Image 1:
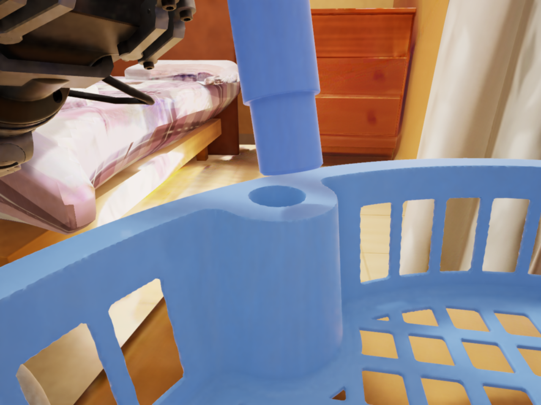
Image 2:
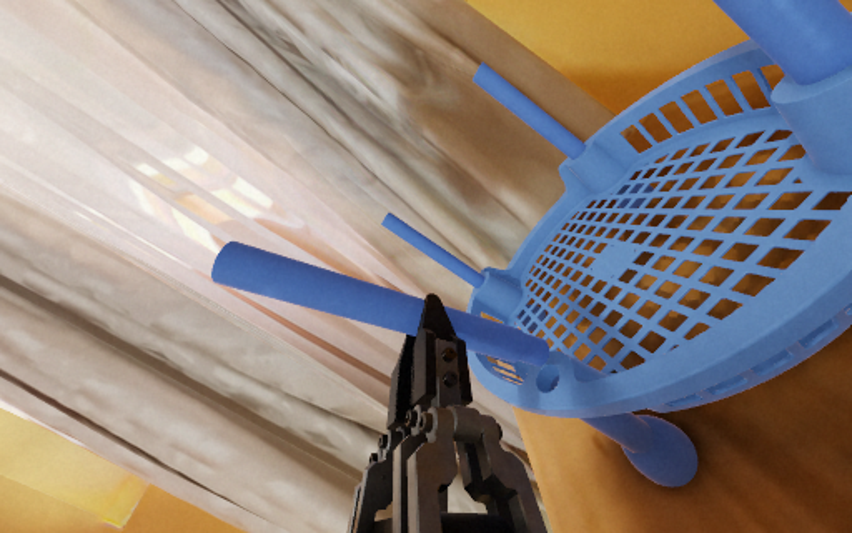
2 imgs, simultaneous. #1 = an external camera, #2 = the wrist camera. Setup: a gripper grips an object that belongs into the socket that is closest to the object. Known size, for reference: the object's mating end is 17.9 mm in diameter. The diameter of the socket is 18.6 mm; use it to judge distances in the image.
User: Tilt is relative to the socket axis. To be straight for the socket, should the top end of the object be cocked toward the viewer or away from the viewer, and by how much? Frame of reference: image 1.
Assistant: Toward the viewer, 13°
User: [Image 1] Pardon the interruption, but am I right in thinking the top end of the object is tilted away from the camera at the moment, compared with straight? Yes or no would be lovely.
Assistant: Yes
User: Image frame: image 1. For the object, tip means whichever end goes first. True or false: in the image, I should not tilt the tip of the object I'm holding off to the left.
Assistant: False
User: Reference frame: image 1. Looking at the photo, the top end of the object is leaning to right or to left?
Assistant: left
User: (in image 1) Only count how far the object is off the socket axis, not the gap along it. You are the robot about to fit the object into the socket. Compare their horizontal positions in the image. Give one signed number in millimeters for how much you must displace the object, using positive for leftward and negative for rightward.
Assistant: +4.2 mm
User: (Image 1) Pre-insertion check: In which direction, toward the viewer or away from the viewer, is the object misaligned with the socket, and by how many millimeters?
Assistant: Toward the viewer, 11.1 mm
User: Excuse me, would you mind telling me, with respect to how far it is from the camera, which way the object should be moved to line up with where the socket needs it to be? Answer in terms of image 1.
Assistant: Farther from the camera
